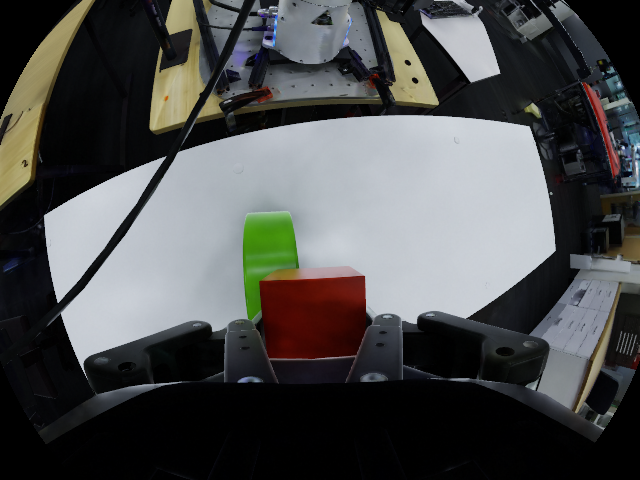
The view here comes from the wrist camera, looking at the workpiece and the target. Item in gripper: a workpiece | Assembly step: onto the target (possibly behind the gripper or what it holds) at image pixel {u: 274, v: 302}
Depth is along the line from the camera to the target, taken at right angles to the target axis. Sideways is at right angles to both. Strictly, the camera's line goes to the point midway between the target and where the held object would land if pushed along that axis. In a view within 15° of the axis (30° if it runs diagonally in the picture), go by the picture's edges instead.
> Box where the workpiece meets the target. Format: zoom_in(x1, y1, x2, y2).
zoom_in(150, 200, 380, 430)
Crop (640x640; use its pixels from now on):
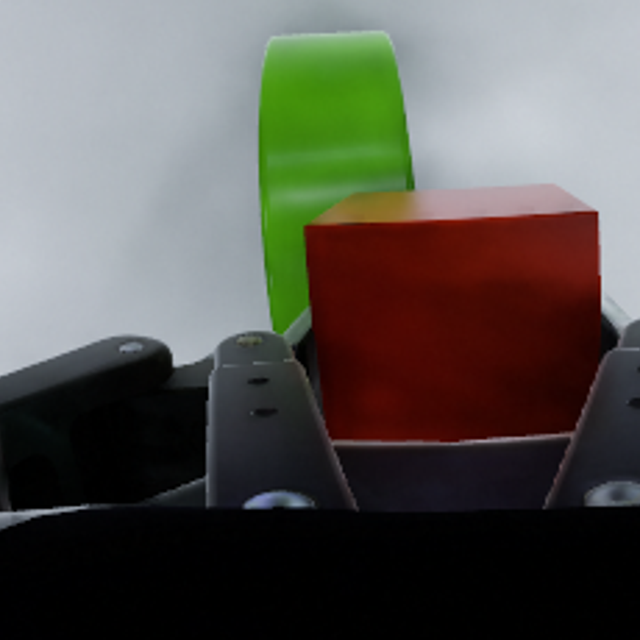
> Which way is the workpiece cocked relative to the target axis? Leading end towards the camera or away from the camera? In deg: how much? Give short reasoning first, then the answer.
Leading end at (458, 288)
50 mm back along its center line: (457, 356)
If it were straight, that would be at (510, 356)
The difference has a component of 18.6 px towards the camera
At about 5.09 px/mm, that's 18.6 / 5.09 = 3.7 mm
Its tail end leans asin(3.7 / 50) = 4° that way, so its leading end points away from the camera
Answer: 4° away
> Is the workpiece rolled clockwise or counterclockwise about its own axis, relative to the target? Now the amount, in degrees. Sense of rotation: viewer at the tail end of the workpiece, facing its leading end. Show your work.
Across its leading end, its midline runs from (357, 291) to (559, 281)
Matched to the target, that would run from (357, 293) to (558, 280)
So it's rolled about 1° clockwise
Answer: 1° clockwise
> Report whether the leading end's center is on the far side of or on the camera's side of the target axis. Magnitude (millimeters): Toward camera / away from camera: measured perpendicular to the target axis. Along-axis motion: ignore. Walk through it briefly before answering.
Leading end at (458, 288), target at (345, 284)
Gap along the axis ≈ 6.5 mm
Pushed straight on, it lands at (453, 282)
Its miss has a component of 37.4 px away from the camera
Scale that way ≈ 3.75 px/mm
Offset = 37.4 / 3.75 = 10.0 mm
Answer: 10.0 mm to the far side
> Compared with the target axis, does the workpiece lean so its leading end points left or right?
Right
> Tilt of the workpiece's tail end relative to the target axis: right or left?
Left
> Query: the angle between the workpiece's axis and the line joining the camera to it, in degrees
14
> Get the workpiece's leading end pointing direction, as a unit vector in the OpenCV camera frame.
[-0.02, 0.02, 1.00]
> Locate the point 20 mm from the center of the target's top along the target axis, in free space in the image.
(346, 306)
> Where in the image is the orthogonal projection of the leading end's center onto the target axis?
(345, 291)
